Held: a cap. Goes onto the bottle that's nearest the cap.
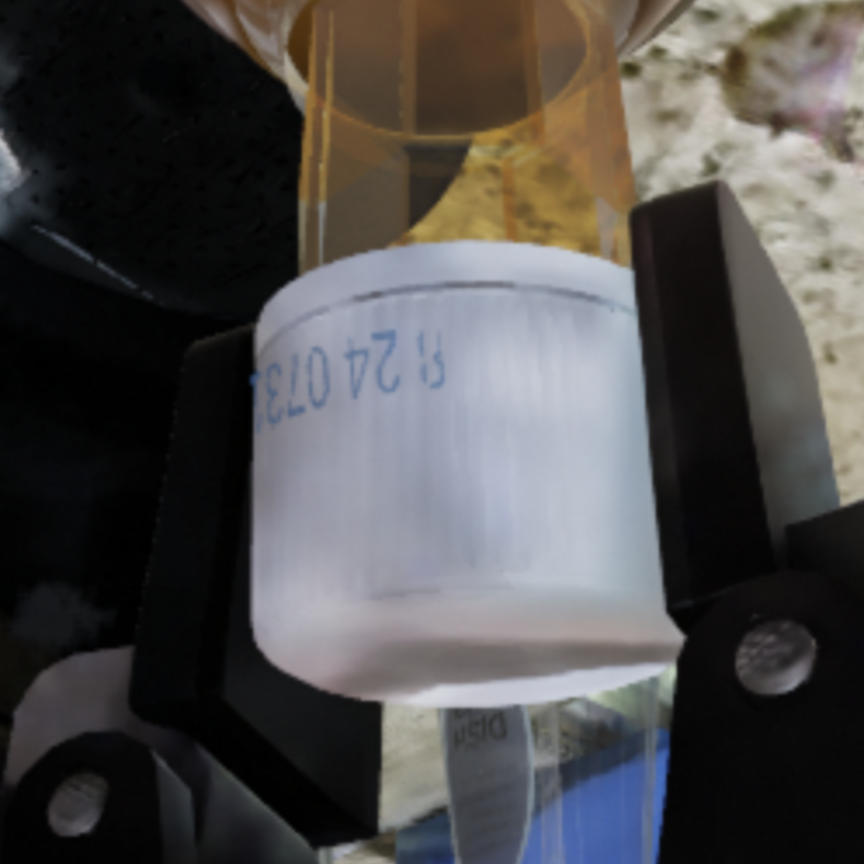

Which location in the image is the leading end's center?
x=466, y=339
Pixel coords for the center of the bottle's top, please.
x=465, y=253
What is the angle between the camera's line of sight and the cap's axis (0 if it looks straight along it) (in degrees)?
64°
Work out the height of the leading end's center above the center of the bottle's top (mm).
4.1 mm
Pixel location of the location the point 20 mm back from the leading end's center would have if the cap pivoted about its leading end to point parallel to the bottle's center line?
x=472, y=561
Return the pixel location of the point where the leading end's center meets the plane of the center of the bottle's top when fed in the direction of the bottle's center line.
x=466, y=298
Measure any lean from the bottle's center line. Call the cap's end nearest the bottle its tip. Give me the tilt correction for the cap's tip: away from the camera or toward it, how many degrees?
Away from the camera, 15°
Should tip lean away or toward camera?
away
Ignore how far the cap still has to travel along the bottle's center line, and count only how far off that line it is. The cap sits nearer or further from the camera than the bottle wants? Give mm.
Further, 4.9 mm.
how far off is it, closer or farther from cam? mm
farther, 4.9 mm
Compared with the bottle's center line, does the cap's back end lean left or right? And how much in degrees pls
right, 1°
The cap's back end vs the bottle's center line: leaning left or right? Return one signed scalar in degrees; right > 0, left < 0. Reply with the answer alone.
1
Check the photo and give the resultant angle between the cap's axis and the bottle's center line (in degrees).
15°
